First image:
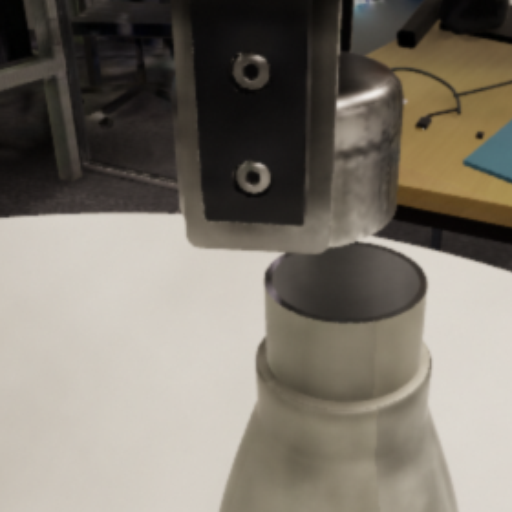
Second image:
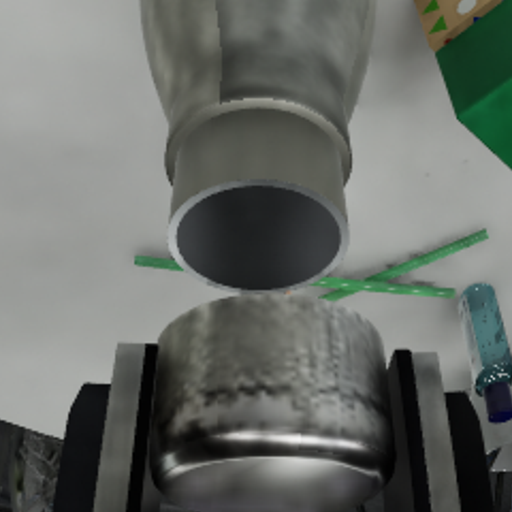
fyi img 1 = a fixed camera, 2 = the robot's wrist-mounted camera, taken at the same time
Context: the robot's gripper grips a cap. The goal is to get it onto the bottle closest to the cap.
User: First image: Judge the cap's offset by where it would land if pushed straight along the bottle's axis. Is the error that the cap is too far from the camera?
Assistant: No

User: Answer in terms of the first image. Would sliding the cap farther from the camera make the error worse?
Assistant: No

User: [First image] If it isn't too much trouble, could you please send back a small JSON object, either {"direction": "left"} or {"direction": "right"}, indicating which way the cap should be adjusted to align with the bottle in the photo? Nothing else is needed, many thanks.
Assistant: {"direction": "right"}
